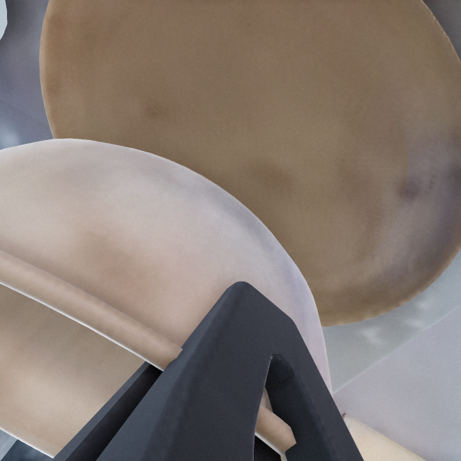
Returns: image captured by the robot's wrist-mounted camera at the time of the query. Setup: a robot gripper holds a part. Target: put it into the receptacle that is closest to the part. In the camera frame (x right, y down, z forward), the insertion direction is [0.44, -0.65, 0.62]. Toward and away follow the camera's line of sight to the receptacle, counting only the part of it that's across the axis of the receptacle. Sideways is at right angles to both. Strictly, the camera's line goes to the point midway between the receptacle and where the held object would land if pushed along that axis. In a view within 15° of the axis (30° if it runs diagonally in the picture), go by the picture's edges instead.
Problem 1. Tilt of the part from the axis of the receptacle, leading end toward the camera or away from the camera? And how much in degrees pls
Toward, 1 degree
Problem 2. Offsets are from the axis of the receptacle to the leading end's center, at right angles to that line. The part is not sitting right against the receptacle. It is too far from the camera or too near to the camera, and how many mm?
Too far from the camera, by 34.6 mm.
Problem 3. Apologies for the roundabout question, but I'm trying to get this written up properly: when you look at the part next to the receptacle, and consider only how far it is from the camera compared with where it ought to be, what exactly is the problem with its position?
It's too far from the camera
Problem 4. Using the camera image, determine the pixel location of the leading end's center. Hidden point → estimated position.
[158, 267]
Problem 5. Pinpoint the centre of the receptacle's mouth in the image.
[224, 176]
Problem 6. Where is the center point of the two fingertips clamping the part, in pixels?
[242, 314]
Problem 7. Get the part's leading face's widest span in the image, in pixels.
306 px
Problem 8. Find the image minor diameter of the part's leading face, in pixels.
164 px
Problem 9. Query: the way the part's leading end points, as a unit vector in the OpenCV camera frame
[0.37, -0.71, 0.61]
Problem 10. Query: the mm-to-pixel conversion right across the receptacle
3.3
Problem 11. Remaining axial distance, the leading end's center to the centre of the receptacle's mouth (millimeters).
19.1 mm
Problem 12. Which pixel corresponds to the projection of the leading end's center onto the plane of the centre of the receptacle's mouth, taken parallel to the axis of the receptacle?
[185, 232]
